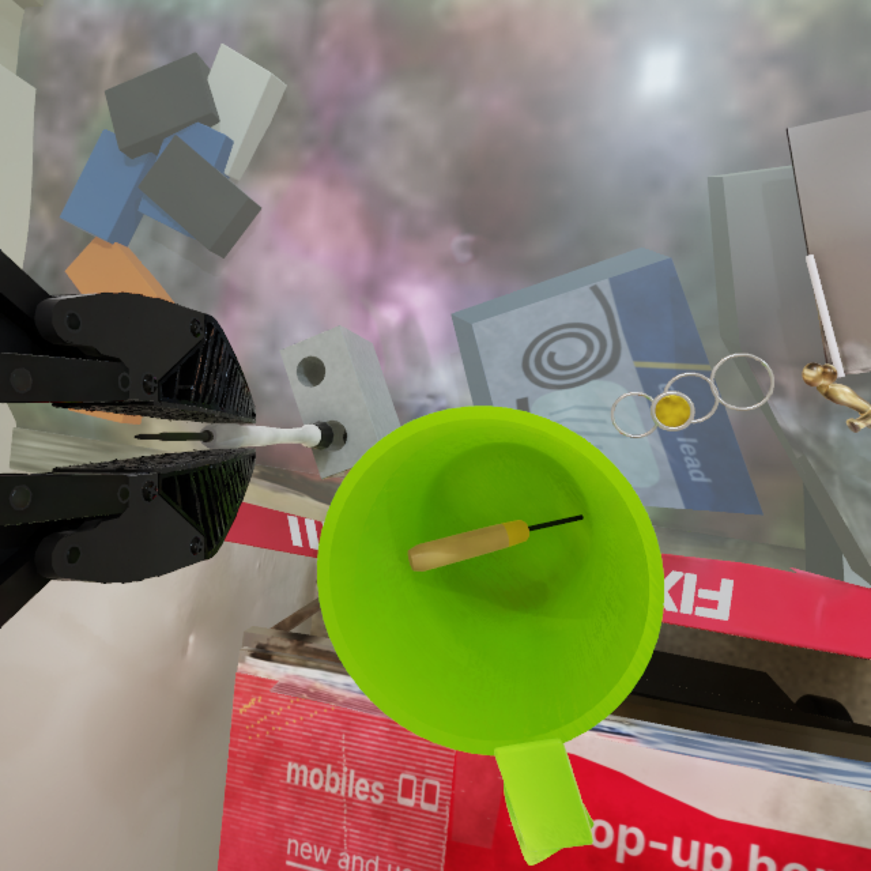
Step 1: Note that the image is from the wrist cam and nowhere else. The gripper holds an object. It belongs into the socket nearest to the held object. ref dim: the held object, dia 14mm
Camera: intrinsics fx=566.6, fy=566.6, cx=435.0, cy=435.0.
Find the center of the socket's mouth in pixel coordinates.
(332, 436)

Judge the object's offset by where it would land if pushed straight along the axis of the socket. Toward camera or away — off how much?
4.5 mm away from the camera.

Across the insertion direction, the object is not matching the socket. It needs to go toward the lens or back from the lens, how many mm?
Toward the lens, 4.5 mm.

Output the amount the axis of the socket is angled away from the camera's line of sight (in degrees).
22

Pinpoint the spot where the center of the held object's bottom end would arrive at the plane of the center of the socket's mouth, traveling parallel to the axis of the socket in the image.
(323, 435)

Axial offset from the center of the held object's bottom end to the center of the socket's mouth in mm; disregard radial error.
3.3 mm

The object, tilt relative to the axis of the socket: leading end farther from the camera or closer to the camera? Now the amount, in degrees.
1° farther

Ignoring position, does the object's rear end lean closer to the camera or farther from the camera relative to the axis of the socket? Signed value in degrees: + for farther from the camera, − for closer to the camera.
-1

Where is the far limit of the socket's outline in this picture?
(317, 435)

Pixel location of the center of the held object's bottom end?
(320, 435)

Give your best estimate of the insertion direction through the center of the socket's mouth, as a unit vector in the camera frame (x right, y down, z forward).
[0.20, 0.01, 0.98]

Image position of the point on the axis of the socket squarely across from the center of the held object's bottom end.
(329, 436)

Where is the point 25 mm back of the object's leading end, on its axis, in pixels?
(299, 435)

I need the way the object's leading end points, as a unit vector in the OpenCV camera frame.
[0.18, 0.00, 0.98]

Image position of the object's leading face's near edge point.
(334, 436)
